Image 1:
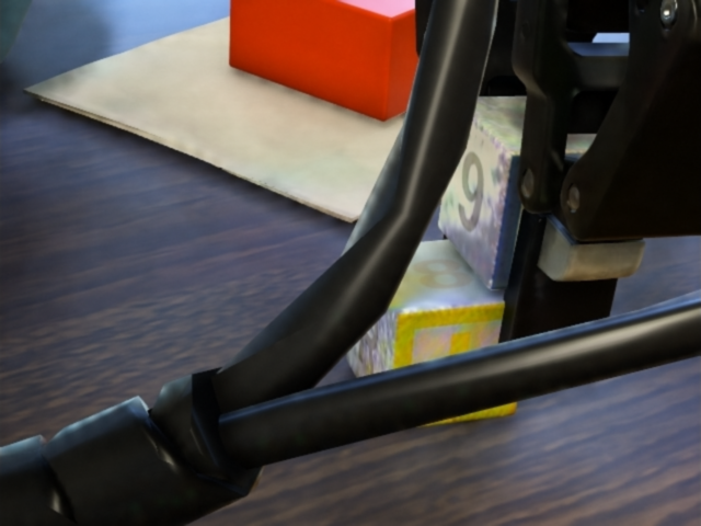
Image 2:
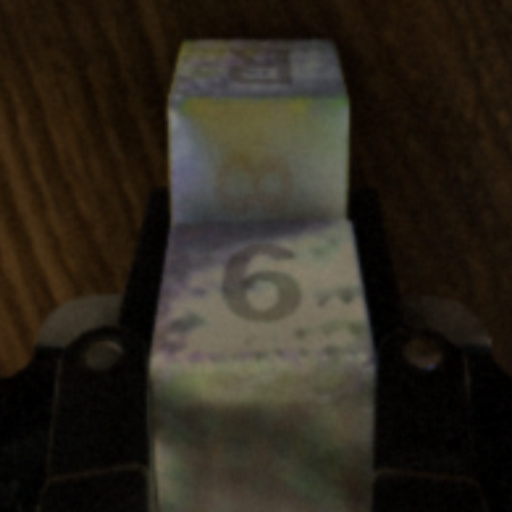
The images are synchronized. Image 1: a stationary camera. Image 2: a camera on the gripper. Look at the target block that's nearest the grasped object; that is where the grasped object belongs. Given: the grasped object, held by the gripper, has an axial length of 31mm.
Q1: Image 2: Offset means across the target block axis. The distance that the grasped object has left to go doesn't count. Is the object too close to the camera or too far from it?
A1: Too far

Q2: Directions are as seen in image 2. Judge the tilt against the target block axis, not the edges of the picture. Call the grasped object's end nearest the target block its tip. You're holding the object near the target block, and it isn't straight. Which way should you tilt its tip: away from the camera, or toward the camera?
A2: away
